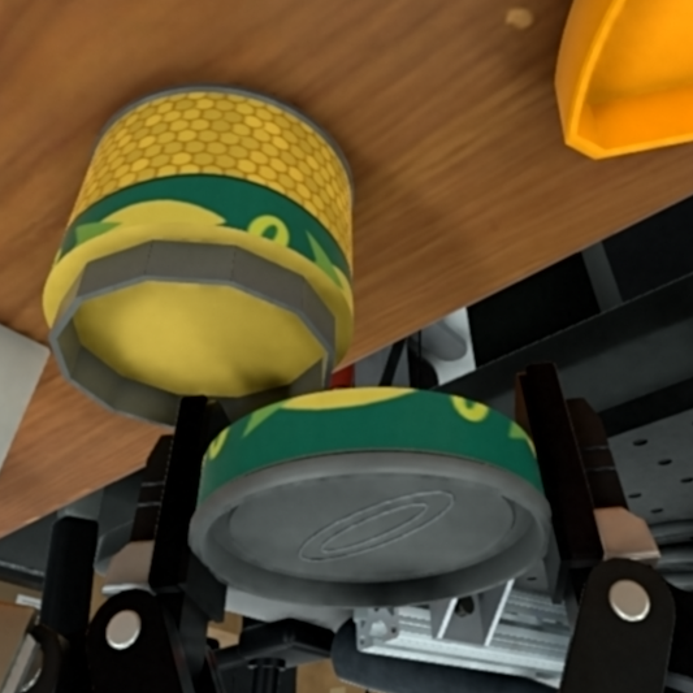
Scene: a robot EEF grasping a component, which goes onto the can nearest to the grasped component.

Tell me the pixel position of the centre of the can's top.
(197, 366)

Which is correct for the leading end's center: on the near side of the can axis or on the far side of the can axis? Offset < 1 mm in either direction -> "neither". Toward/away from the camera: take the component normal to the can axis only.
Far side

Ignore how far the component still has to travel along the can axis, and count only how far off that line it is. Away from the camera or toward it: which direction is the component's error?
Away from the camera.

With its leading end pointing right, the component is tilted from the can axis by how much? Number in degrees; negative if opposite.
0

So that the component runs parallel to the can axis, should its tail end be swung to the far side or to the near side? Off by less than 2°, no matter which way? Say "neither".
neither

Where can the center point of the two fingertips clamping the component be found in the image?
(368, 387)

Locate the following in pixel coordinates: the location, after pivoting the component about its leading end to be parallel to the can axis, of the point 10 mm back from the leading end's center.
(370, 530)

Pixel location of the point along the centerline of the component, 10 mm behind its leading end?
(371, 530)

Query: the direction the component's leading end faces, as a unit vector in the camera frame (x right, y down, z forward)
[-0.02, -0.73, 0.68]

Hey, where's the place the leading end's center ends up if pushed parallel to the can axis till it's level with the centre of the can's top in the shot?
(366, 389)

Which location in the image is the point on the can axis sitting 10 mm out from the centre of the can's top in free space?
(189, 410)

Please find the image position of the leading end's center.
(369, 477)

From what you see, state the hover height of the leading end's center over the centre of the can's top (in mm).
19 mm
